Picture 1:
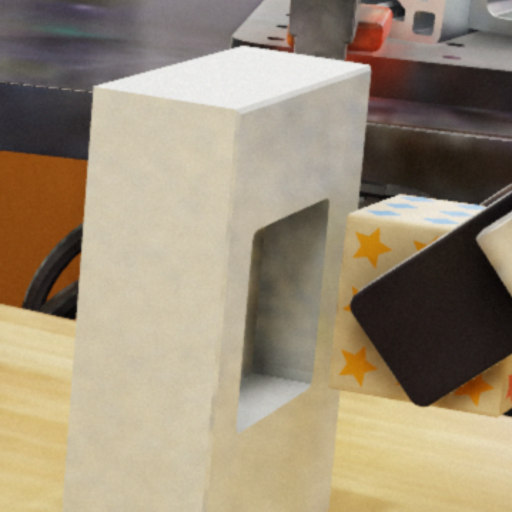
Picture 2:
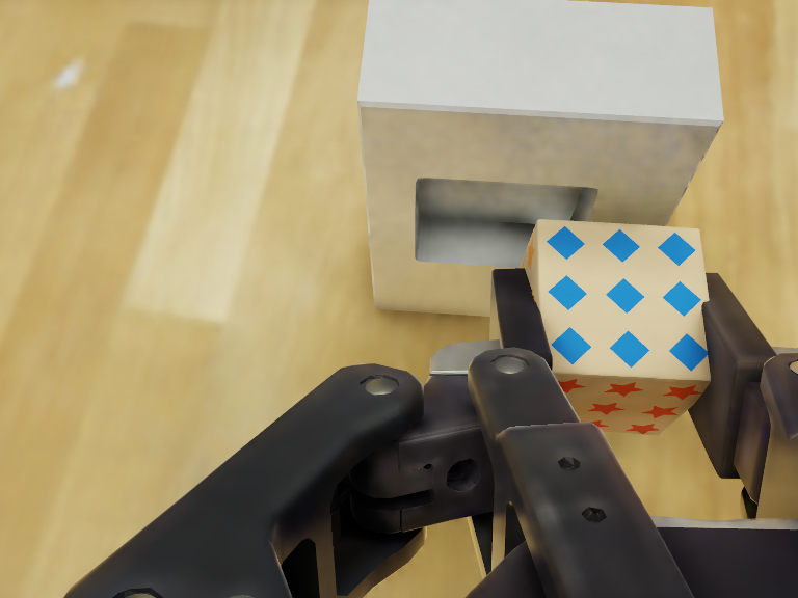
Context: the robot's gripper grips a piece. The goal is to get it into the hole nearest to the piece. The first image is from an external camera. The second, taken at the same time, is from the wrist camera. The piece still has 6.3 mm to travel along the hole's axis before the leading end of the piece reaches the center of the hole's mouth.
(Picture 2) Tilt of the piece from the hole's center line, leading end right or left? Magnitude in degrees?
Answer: 0.6° left
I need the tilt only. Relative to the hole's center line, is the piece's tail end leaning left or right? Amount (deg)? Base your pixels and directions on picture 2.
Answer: 0.6° right
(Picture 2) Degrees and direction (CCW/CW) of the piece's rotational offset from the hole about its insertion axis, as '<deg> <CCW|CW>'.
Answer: 3.3 CW
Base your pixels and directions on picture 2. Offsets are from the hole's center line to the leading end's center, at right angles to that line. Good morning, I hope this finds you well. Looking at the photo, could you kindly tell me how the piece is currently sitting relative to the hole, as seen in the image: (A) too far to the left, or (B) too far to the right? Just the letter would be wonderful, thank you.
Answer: B
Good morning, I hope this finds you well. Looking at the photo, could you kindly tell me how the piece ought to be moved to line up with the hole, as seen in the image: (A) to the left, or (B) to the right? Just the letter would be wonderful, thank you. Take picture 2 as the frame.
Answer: A
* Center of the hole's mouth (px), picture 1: (284, 312)
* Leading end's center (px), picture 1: (361, 288)
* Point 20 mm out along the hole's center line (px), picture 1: (398, 333)
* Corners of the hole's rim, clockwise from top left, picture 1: (253, 231), (330, 196), (312, 386), (235, 436)
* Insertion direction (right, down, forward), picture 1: [-0.95, -0.15, 0.28]
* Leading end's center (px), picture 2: (598, 258)
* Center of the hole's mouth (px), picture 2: (498, 227)
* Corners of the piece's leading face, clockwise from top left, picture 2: (537, 212), (702, 226), (650, 298), (509, 286)
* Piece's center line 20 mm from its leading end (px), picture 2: (602, 353)
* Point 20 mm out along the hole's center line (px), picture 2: (496, 318)
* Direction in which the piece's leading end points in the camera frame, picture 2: [0.07, -0.90, 0.44]
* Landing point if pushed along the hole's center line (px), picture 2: (597, 230)
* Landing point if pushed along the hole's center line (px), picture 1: (327, 281)
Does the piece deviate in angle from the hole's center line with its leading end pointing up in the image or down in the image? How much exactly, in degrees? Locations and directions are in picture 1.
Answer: 1.1° down
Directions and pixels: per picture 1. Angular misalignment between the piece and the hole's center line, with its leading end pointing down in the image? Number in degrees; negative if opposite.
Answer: 1.1
